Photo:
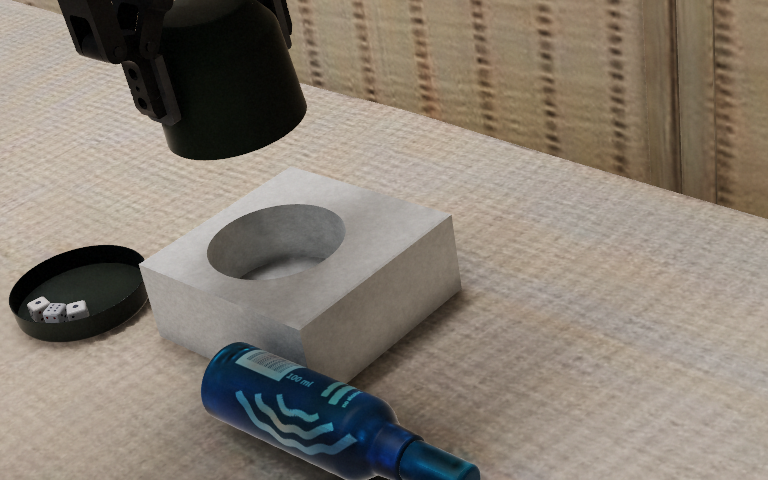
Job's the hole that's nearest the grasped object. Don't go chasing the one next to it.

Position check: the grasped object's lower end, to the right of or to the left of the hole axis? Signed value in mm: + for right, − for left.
-6
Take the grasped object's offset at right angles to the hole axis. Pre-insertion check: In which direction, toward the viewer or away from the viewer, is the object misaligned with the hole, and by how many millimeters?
Away from the viewer, 9 mm
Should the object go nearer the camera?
Yes
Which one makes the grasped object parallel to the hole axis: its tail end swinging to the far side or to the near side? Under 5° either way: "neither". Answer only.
neither
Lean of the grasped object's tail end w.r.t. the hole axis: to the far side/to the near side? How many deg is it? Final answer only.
Near side, 1°
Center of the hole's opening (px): [276, 240]
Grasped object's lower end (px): [236, 122]
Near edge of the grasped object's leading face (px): [243, 154]
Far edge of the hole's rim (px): [268, 207]
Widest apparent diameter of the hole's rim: 141 px
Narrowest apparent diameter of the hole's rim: 71 px
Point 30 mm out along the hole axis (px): [265, 193]
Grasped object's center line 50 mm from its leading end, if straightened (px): [216, 34]
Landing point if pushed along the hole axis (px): [262, 234]
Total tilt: 4°
